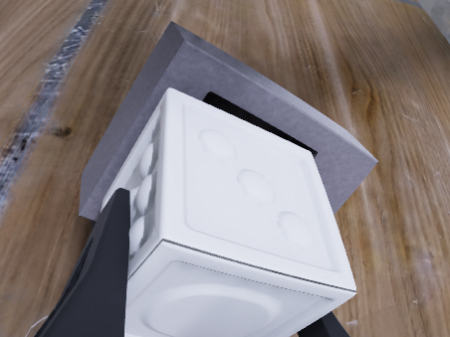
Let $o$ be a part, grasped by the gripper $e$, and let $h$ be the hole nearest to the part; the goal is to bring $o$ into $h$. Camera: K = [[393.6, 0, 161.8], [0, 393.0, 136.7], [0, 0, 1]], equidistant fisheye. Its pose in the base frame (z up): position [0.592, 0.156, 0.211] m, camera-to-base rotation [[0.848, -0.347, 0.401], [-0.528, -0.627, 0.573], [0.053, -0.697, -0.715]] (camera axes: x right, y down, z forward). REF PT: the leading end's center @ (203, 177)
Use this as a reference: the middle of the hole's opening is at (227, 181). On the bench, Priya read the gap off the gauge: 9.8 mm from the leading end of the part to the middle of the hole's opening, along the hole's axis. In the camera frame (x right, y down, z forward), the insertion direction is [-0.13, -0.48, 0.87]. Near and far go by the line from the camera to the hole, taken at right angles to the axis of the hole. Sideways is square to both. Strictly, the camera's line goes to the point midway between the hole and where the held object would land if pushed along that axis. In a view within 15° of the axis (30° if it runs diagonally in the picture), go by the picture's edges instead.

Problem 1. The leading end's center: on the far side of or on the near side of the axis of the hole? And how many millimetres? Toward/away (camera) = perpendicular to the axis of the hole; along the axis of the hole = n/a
near side, 14 mm

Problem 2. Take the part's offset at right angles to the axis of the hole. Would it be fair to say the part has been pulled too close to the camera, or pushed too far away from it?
pulled

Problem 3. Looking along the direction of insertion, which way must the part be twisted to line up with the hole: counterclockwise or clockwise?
clockwise

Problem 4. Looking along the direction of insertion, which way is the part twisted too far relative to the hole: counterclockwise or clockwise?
counterclockwise

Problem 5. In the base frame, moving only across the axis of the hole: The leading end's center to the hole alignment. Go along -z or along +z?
-z

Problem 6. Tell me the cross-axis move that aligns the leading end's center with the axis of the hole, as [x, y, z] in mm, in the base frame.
[9.8, -7.7, -9.1]

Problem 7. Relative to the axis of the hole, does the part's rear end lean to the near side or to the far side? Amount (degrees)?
far side, 5 deg

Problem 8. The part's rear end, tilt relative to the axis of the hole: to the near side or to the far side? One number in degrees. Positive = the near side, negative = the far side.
-5

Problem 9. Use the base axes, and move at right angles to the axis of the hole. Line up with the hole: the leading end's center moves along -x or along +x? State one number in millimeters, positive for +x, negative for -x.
10

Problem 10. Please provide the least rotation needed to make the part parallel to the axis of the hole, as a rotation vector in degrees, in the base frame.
[-8, 6, 9]

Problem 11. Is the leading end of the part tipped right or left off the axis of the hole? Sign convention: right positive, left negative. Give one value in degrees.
12

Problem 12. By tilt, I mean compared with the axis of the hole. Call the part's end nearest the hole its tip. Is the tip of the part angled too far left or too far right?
Too far right
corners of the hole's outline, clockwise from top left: (209, 90), (318, 152), (239, 247), (130, 208)
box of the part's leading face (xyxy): [102, 84, 312, 240]
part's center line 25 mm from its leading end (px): (206, 236)
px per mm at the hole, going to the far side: 2.1
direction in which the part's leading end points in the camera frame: [0.03, -0.62, 0.78]
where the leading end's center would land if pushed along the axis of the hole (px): (197, 161)
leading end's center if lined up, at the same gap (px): (234, 196)
